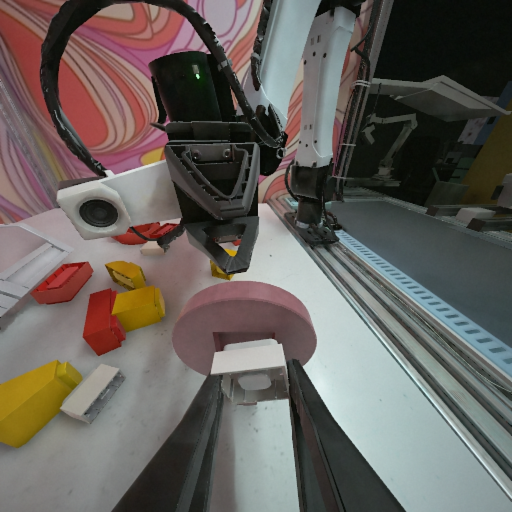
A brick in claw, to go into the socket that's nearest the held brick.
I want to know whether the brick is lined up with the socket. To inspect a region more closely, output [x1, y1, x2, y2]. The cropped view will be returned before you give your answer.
[190, 270, 330, 410]
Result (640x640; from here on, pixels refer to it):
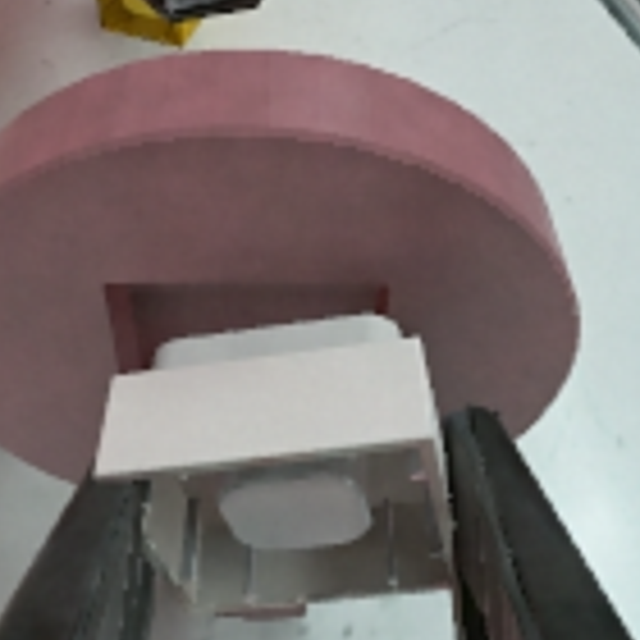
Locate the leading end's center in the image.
[295, 393]
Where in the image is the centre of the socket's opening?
[249, 366]
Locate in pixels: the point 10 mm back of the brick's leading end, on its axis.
[295, 490]
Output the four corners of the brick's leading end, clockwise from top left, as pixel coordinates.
[147, 340], [394, 308], [426, 441], [211, 465]
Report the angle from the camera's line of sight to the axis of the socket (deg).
60
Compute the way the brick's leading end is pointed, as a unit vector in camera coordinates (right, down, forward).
[-0.01, -0.52, 0.86]
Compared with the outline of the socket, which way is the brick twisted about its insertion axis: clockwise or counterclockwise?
It's twisted counterclockwise.
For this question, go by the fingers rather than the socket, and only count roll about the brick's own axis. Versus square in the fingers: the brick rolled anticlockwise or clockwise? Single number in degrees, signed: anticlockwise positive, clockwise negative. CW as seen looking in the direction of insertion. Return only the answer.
12
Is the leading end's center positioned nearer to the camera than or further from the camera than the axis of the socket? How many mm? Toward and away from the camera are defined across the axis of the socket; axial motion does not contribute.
4.5 mm nearer
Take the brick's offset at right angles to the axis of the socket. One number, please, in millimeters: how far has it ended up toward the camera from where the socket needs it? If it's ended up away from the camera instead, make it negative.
+4.5 mm
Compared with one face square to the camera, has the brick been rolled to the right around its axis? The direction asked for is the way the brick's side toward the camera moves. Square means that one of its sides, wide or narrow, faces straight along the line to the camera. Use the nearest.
No
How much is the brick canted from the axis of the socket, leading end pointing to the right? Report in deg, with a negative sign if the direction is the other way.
0
